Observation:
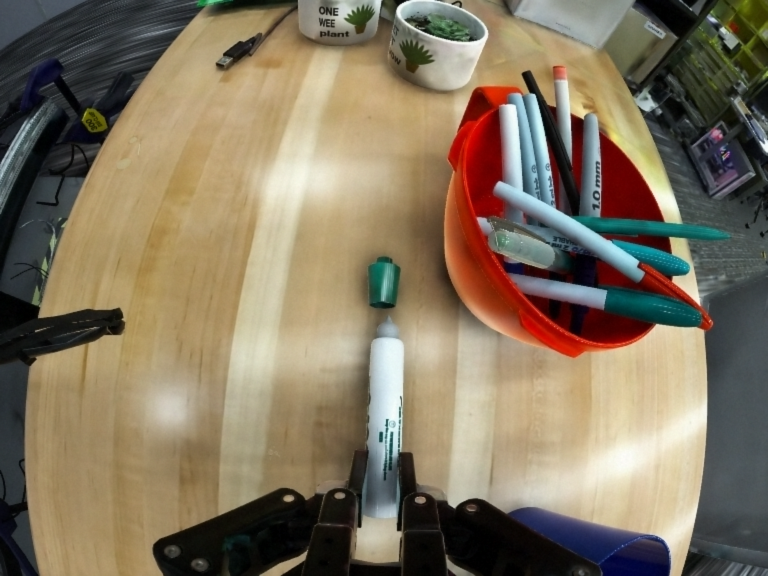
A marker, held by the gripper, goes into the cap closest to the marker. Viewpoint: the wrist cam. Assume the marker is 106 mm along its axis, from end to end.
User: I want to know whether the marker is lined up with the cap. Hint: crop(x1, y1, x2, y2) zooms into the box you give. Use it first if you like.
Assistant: crop(350, 280, 460, 390)
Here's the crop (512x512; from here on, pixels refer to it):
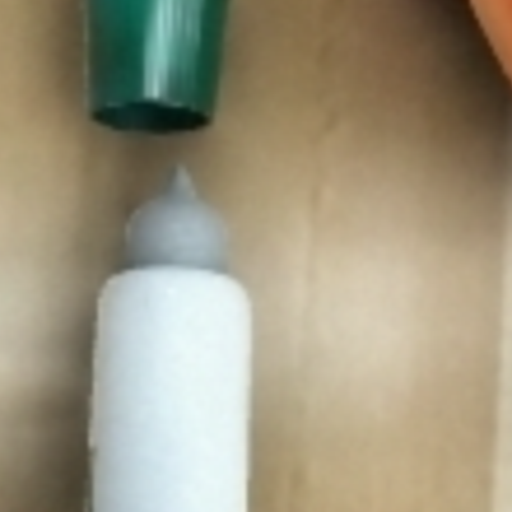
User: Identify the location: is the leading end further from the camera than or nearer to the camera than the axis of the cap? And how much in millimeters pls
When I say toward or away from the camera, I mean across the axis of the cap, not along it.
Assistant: Can't tell exactly from this view: probably between 5 mm nearer and 5 mm further. I'd look again from closer, or from another side.
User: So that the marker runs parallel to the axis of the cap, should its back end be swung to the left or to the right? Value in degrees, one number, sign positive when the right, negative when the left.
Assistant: 0
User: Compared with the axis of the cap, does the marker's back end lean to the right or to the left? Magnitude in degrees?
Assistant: 0 degrees
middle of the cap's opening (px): [151, 118]
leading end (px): [179, 166]
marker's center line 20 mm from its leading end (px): [173, 329]
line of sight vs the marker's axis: 68 degrees
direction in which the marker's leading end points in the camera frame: [0.04, -0.90, 0.44]
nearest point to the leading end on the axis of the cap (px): [149, 165]
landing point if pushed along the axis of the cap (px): [181, 119]
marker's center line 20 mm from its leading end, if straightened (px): [173, 335]
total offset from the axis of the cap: 4 mm
